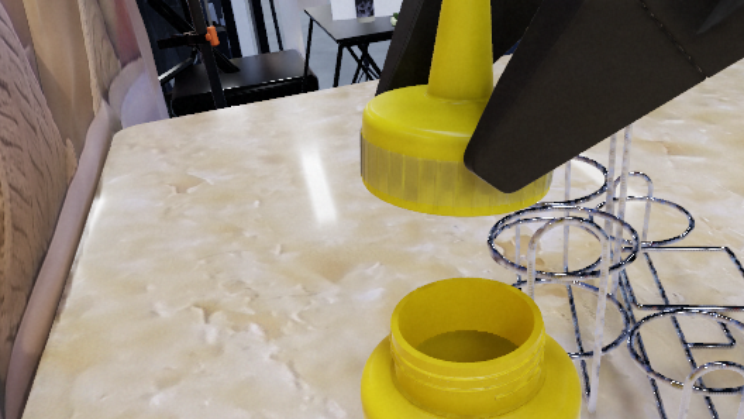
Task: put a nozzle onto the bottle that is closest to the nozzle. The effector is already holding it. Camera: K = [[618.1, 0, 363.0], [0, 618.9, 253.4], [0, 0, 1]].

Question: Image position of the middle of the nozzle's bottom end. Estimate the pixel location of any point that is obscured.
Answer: [454, 178]
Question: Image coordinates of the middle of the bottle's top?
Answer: [465, 317]
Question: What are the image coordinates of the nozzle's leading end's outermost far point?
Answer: [452, 147]
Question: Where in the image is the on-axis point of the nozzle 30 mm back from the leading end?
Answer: [464, 25]
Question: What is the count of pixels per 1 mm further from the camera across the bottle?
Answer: 3.0
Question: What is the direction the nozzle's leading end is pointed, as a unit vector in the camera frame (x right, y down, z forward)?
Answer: [0.01, 0.88, 0.48]
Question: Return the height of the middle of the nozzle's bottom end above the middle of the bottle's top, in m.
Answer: 0.0226 m
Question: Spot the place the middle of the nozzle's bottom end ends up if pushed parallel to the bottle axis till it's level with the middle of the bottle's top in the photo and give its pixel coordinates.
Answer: [458, 270]
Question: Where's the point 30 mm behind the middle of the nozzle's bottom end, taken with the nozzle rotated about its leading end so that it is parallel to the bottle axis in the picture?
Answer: [447, 27]
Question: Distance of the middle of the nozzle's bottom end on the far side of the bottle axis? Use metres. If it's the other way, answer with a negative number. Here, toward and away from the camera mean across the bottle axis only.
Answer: 0.0179
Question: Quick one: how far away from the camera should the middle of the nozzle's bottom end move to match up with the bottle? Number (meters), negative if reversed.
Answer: -0.0179
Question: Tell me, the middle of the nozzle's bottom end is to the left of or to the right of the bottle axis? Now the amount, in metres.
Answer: left, 0.0011 m
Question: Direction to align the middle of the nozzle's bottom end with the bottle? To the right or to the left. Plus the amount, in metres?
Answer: right, 0.0011 m
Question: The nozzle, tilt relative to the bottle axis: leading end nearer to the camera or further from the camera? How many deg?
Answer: nearer, 2°
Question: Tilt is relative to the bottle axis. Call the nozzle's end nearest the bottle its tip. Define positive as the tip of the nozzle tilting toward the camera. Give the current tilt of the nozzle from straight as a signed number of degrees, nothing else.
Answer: 2
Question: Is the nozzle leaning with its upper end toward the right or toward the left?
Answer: Its upper end is leaning toward the right.
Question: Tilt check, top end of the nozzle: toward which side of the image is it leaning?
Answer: Right
